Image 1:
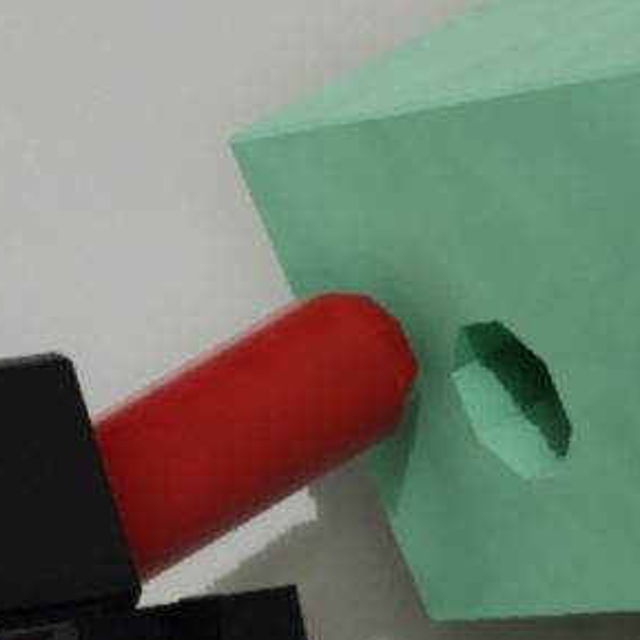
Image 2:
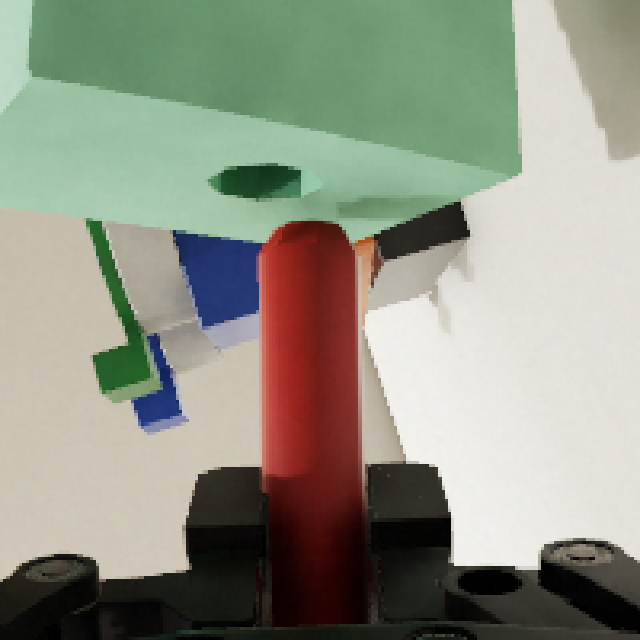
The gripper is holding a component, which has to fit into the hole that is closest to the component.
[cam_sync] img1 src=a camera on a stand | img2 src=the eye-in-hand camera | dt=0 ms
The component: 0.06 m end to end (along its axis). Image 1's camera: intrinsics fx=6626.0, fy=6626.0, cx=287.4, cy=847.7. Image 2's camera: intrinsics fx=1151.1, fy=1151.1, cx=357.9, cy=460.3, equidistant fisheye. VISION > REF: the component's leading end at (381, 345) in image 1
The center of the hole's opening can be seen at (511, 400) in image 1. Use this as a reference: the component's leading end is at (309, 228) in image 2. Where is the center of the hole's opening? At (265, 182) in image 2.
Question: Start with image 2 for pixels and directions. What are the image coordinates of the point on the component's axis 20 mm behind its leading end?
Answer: (312, 415)

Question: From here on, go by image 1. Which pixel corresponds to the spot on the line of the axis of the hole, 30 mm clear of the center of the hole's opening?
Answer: (149, 606)

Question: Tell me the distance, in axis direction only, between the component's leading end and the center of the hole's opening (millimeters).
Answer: 2.2

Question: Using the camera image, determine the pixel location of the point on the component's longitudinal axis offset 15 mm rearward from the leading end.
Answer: (205, 449)

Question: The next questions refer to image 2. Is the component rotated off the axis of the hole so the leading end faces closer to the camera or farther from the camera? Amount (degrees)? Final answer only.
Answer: 1° farther

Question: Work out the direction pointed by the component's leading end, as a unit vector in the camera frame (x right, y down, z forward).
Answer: [-0.03, -1.00, 0.10]

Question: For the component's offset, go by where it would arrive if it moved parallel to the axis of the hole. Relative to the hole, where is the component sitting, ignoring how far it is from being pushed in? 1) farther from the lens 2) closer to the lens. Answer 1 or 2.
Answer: 1

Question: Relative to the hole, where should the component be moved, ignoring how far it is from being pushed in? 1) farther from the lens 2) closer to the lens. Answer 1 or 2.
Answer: 2

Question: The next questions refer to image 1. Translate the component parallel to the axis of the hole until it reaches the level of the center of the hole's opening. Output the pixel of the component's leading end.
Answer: (406, 330)

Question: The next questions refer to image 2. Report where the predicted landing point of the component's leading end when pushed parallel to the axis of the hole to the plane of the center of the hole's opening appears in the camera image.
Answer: (309, 209)

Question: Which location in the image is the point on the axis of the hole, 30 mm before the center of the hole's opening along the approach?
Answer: (264, 486)

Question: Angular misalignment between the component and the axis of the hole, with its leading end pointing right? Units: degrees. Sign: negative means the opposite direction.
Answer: -1

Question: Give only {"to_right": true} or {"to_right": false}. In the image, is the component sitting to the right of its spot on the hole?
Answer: {"to_right": true}

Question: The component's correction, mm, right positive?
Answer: -4.5 mm

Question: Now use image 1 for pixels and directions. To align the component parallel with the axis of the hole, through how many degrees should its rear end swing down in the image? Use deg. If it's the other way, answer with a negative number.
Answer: -1
